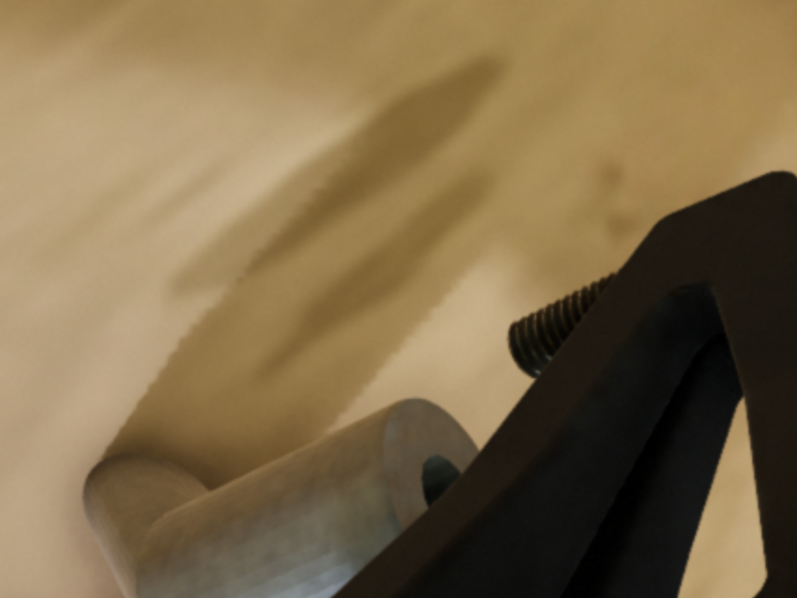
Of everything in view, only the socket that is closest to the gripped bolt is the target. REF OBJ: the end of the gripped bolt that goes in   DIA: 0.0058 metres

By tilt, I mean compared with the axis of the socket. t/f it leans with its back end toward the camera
true

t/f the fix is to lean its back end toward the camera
false

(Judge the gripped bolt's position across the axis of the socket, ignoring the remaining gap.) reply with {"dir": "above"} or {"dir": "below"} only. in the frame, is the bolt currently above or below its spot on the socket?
{"dir": "above"}
